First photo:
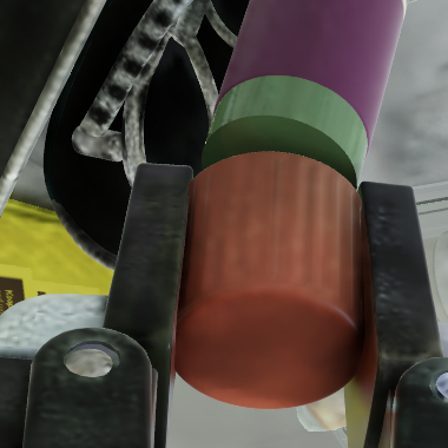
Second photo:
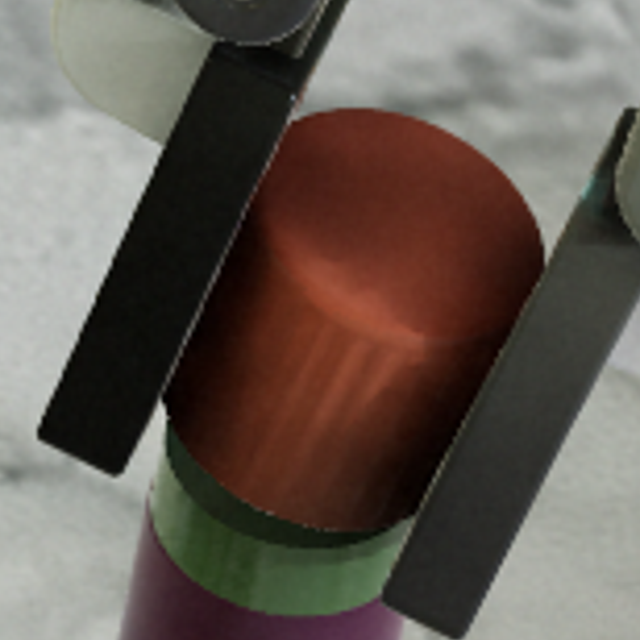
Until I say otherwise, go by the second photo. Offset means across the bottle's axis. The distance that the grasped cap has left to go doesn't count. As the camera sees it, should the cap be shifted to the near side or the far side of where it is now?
the far side
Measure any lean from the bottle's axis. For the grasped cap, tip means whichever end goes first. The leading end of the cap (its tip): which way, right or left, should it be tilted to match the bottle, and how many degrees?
Right, 10°
